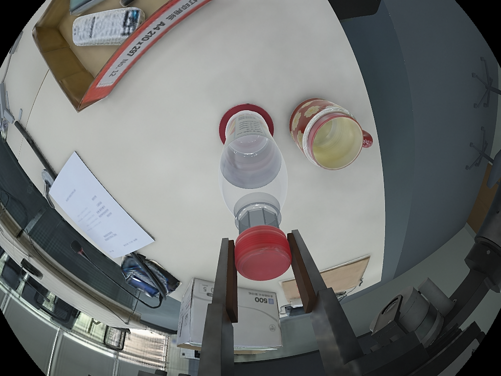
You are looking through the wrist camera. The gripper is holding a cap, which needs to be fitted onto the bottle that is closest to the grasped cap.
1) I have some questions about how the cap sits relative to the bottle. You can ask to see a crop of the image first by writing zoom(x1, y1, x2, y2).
zoom(210, 190, 310, 290)
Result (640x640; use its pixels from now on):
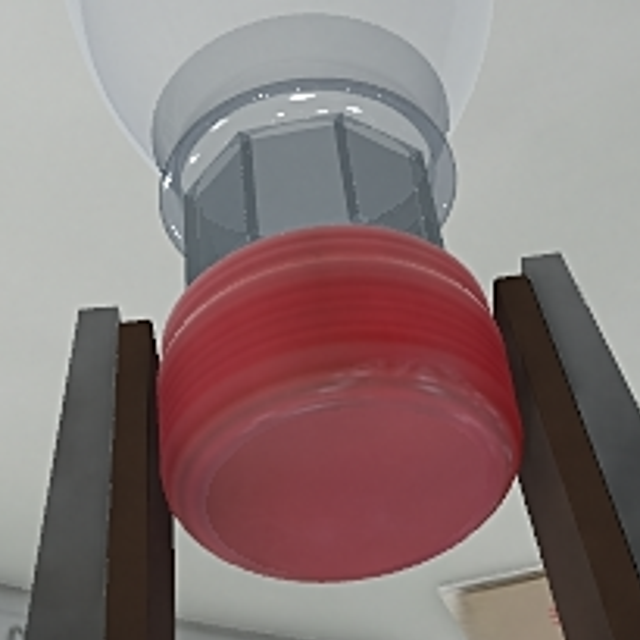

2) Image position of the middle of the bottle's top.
(323, 309)

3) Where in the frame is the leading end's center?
(327, 347)

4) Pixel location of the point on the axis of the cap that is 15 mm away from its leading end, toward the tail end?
(344, 469)

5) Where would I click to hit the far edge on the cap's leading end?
(340, 450)

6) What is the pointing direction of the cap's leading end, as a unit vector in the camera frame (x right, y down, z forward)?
[-0.06, -0.48, 0.87]

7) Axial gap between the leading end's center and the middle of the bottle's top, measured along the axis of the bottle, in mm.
4.3 mm

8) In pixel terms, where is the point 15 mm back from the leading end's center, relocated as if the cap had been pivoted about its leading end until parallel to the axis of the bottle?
(343, 479)

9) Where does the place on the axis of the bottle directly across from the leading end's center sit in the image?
(328, 343)

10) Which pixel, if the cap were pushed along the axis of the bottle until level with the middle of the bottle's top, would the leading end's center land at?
(323, 313)

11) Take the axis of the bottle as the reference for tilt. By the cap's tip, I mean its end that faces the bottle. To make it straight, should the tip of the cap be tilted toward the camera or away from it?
The tip should be tilted 6° toward the camera.

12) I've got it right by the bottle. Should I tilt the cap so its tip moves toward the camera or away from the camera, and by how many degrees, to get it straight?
Tip toward the camera, 6°

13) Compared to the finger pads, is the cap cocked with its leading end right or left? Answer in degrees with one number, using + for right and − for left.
0
